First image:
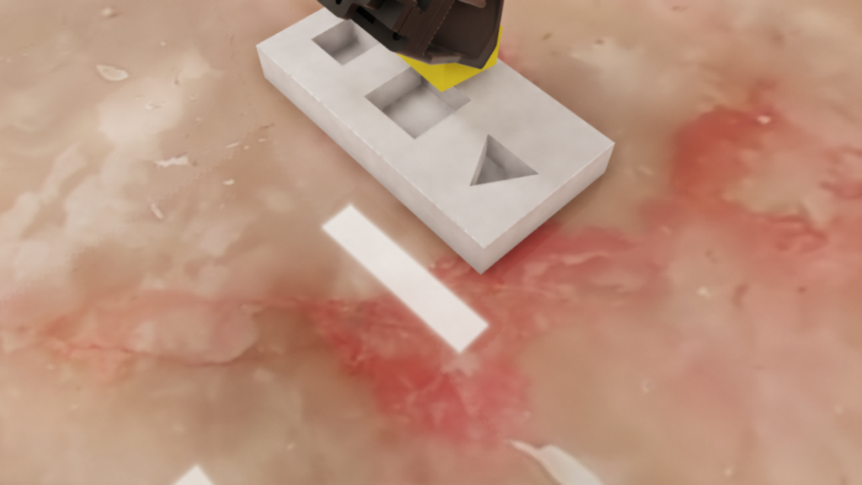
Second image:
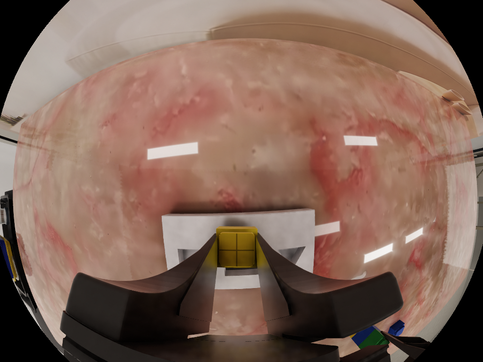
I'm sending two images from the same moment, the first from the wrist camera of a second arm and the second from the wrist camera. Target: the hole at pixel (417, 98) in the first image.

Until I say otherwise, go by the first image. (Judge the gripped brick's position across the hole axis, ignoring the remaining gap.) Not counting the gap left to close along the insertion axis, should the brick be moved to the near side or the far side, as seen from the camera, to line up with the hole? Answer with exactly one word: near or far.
near
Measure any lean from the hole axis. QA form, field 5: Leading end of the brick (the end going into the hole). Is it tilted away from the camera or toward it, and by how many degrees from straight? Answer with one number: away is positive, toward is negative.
-4°
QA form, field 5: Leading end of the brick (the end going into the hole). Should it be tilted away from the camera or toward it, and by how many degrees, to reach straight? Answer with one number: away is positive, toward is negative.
4°
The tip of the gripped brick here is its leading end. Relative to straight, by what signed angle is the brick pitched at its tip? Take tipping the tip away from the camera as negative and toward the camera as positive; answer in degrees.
+4°
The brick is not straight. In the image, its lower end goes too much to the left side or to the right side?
left
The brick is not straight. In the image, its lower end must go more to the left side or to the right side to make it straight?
right
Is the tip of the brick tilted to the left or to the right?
The tip is tilted to the left.
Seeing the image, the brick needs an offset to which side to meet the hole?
The left
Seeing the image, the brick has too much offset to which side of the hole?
The right
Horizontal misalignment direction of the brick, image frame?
right
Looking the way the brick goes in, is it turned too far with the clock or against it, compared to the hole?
With it
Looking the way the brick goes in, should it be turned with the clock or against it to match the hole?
Against it
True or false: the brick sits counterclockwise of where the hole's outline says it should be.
False.
